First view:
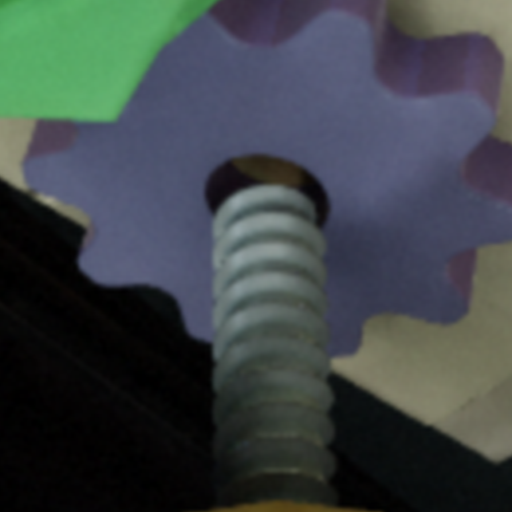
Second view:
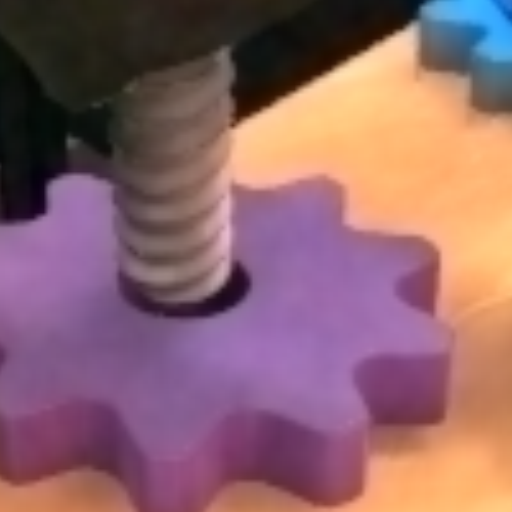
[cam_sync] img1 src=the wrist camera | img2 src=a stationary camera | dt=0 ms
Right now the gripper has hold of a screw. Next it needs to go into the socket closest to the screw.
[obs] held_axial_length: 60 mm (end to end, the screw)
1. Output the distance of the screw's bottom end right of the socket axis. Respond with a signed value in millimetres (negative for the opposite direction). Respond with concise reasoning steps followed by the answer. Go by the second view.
Leading end at (178, 267), socket at (183, 281)
Gap along the axis ≈ 1.8 mm
Pushed straight in, it lands at (179, 281)
Its miss has a component of 4.5 px left
Scale that way ≈ 9.83 px/mm
Offset = 4.5 / 9.83 = 0.5 mm
Final answer: -0.5
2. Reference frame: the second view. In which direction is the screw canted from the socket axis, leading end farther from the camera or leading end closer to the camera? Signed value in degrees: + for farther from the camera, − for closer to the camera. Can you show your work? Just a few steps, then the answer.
If it were straight, the screw would be seen about 57° from end-on
It's seen about 46° from end-on
Its back end leans 57 - 46 = 11° closer to the camera, so its leading end points farther from the camera
Final answer: 11
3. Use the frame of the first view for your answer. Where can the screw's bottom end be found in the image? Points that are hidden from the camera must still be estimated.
(265, 217)
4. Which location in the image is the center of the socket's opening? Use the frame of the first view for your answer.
(266, 201)
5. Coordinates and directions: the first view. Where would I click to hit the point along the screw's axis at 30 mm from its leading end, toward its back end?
(270, 447)
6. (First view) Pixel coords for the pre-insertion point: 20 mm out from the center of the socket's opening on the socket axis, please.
(232, 349)
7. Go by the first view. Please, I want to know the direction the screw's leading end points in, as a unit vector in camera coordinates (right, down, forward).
[0.01, -0.84, 0.55]
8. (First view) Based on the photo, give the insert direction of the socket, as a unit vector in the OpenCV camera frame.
[0.19, -0.84, 0.51]
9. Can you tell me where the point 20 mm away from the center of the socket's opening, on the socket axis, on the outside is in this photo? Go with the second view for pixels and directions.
(179, 107)
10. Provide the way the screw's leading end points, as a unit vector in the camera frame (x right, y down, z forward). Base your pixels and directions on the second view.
[0.12, 0.77, 0.62]
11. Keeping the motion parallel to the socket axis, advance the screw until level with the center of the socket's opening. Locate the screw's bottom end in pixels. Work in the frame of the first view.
(268, 204)
